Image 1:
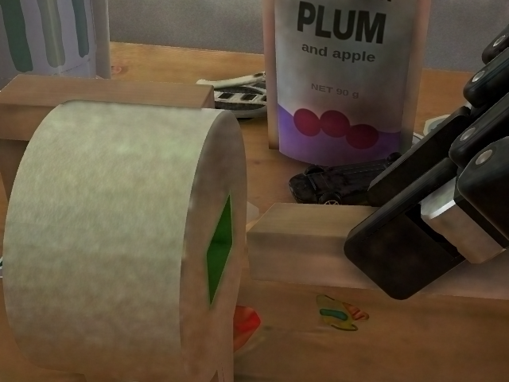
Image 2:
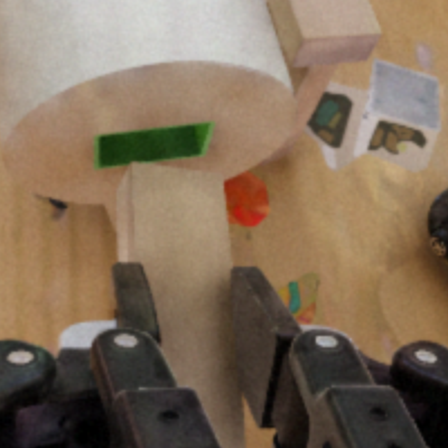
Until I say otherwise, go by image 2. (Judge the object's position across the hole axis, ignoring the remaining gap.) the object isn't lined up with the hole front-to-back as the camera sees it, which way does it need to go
back, away from the camera
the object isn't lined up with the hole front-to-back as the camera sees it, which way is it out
forward, toward the camera
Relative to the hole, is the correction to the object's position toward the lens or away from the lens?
Away from the lens
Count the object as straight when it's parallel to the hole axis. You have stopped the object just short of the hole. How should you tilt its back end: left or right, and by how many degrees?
Right, 6°
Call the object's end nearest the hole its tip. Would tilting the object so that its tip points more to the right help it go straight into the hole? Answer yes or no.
no
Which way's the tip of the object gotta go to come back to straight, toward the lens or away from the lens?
Toward
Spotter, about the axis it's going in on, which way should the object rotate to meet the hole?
Counterclockwise
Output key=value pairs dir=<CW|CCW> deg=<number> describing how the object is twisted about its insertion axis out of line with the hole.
dir=CW deg=14
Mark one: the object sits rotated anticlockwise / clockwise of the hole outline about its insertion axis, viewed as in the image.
clockwise
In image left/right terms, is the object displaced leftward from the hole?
No
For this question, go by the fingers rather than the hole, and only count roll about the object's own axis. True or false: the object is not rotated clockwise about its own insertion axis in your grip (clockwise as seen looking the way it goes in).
False
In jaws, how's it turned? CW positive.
+10°
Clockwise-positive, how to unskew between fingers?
-10°
